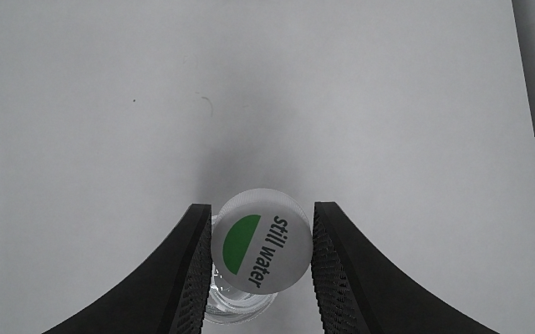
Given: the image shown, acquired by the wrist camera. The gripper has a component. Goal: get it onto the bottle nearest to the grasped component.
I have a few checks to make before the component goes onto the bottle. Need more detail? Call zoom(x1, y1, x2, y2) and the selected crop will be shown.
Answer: zoom(140, 104, 370, 334)
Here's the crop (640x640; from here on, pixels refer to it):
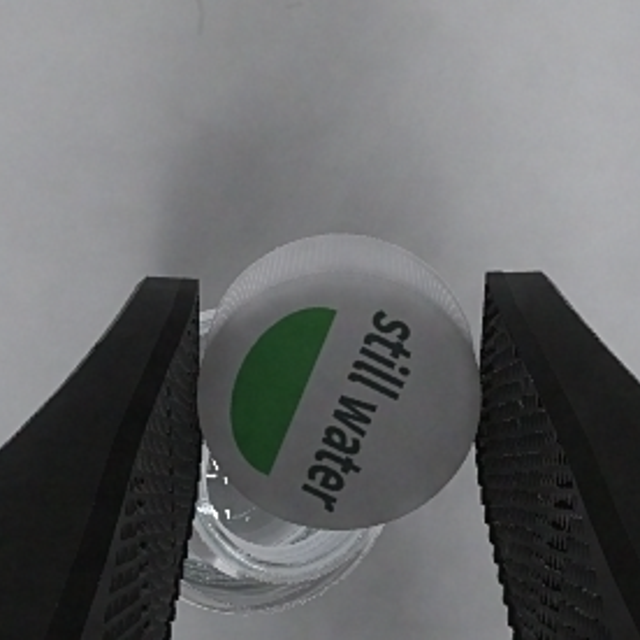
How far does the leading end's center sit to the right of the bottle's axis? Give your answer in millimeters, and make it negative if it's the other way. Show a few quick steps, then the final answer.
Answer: Leading end at x=339, y=360, bottle at x=289, y=476
Gap along the axis ≈ 19.3 mm
Pushed straight on, it lands at x=317, y=367
Its miss has a component of 27.0 px to the right
Scale that way ≈ 7.46 px/mm
Offset = 27.0 / 7.46 = 3.6 mm
=> 3.6
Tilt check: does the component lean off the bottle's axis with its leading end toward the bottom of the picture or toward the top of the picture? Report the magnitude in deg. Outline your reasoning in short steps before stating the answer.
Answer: Leading end at x=339, y=360
10 mm back along its center line: x=339, y=399
If it were straight, that would be at x=354, y=356
The difference has a component of 42.1 px toward the bottom of the picture
At about 9.37 px/mm, that's 42.1 / 9.37 = 4.5 mm
Its back end leans asin(4.5 / 10) = 27° that way, so its leading end points toward the top of the picture
=> up, 27 degrees
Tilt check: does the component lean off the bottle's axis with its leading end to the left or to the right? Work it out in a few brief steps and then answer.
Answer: Leading end at x=339, y=360
10 mm back along its center line: x=339, y=399
If it were straight, that would be at x=354, y=356
The difference has a component of 12.8 px to the left
At about 9.07 px/mm, that's 12.8 / 9.07 = 1.4 mm
Its back end leans asin(1.4 / 10) = 8° that way, so its leading end points to the right
=> right
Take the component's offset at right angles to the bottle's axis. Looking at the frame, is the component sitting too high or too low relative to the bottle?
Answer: Too high
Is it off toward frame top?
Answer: Yes
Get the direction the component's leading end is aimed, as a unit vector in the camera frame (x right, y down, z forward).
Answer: [-0.01, -0.25, 0.97]
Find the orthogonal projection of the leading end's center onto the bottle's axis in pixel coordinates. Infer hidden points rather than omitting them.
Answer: x=308, y=486
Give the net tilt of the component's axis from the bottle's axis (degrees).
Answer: 28 degrees
